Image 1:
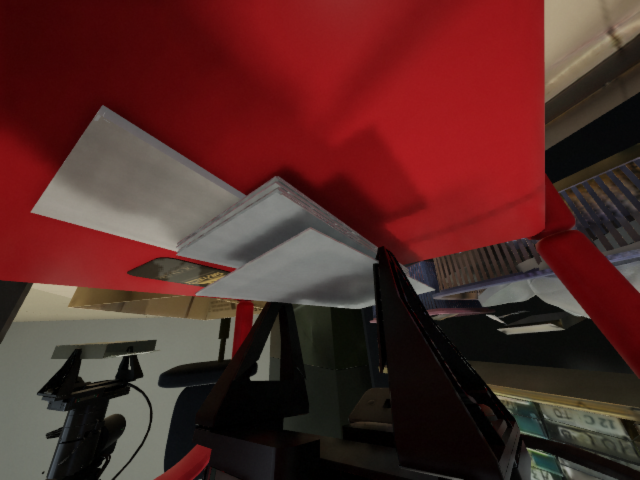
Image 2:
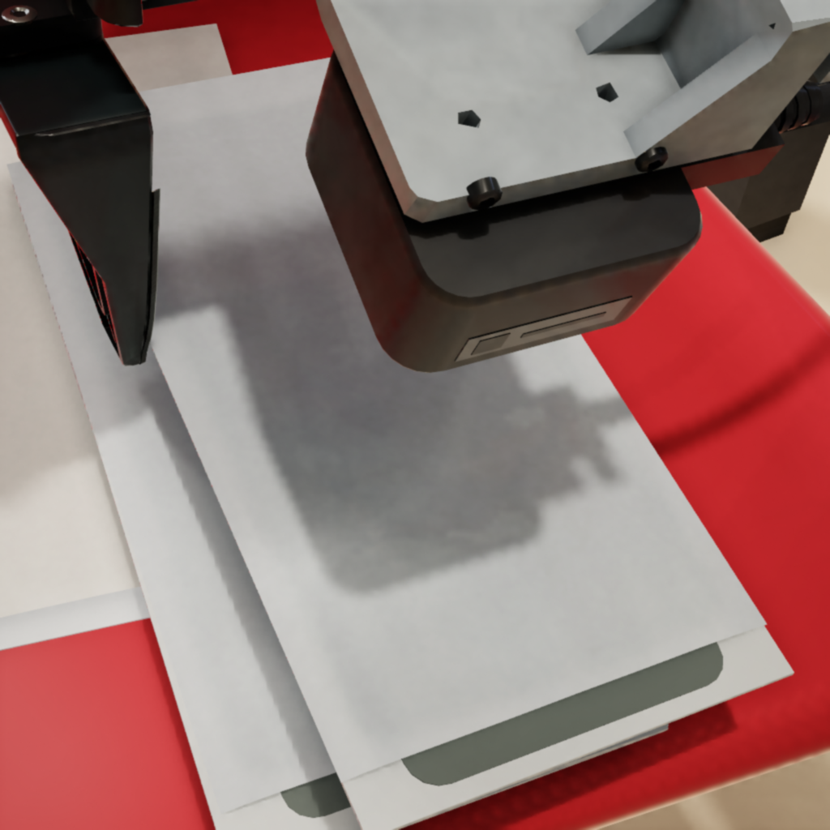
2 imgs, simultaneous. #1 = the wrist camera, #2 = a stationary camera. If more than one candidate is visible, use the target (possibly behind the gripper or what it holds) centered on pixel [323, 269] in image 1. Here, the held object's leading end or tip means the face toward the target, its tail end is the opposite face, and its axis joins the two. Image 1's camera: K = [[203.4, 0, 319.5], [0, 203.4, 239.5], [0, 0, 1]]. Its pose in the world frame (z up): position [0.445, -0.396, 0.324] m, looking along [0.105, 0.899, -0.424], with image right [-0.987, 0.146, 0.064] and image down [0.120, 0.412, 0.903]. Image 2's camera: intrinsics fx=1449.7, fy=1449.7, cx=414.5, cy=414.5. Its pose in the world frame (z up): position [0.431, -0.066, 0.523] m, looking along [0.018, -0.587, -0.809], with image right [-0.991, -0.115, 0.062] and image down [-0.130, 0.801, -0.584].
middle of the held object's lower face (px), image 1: (348, 290)
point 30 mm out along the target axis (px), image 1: (326, 310)
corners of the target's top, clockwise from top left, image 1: (174, 256), (276, 193), (410, 277), (337, 291)
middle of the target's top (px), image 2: (298, 396)
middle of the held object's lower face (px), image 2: (381, 363)
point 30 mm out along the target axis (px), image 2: (298, 304)
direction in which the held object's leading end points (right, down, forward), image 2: [-0.14, 0.60, 0.79]
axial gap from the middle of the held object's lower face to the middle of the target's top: 17 mm
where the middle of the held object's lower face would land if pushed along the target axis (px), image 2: (378, 414)
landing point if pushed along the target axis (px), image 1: (346, 267)

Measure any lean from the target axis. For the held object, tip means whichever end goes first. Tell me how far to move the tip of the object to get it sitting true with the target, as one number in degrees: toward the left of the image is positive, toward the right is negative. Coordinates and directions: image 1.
-4°

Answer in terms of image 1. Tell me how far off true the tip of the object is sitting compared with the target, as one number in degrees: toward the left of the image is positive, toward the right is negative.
4°

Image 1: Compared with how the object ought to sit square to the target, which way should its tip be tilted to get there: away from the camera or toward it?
Toward it

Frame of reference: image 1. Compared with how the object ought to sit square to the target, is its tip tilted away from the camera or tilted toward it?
Away from the camera

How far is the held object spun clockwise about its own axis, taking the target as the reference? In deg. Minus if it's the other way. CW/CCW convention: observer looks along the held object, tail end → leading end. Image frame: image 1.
-3

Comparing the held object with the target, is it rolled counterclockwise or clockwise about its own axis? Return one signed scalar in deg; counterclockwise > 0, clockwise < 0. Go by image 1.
3

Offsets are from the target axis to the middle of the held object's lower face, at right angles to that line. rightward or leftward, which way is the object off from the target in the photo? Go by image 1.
rightward

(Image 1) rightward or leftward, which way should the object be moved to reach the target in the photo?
leftward
